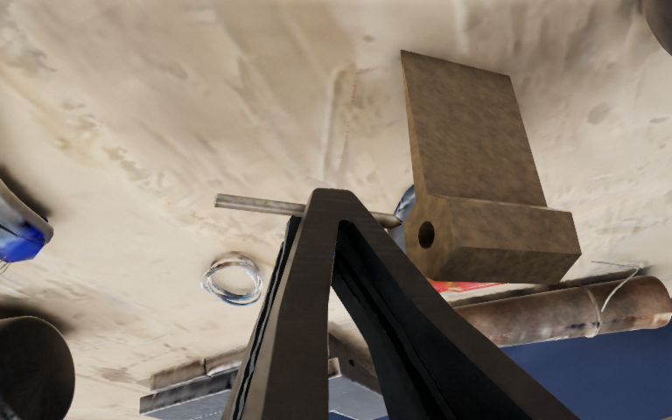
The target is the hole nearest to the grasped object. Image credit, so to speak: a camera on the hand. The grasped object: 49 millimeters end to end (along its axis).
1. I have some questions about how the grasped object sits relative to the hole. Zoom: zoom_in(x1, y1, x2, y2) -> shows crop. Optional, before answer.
zoom_in(360, 180, 460, 280)
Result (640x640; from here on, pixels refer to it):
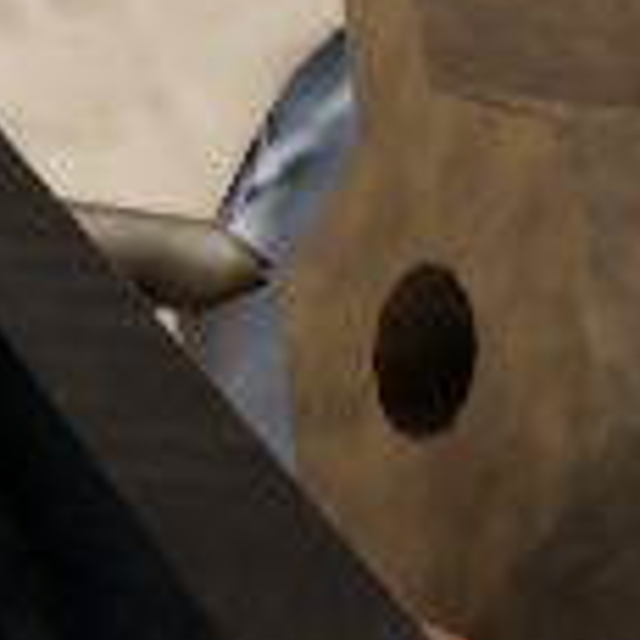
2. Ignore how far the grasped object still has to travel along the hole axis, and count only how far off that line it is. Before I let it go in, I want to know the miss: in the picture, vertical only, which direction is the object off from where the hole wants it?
Up
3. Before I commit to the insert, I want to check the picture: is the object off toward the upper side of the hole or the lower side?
It's off toward the upper side in the picture.
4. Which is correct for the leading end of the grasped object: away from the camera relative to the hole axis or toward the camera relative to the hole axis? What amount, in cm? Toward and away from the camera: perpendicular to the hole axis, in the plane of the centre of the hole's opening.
away, 0.15 cm
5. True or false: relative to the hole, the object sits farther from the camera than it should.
True
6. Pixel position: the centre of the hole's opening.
x=423, y=351
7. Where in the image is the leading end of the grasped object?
x=264, y=273
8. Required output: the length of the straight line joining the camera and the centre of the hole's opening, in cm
13.7 cm
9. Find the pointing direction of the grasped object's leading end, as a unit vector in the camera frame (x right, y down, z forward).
[0.91, 0.12, 0.40]
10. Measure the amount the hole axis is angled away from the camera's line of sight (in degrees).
56°
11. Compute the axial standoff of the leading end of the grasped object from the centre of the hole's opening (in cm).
0.70 cm
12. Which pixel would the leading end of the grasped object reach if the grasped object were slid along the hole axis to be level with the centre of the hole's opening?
x=407, y=284
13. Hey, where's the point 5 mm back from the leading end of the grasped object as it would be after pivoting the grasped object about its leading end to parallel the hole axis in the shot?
x=159, y=264
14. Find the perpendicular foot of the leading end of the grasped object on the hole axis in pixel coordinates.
x=279, y=341
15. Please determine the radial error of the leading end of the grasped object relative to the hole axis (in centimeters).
0.31 cm
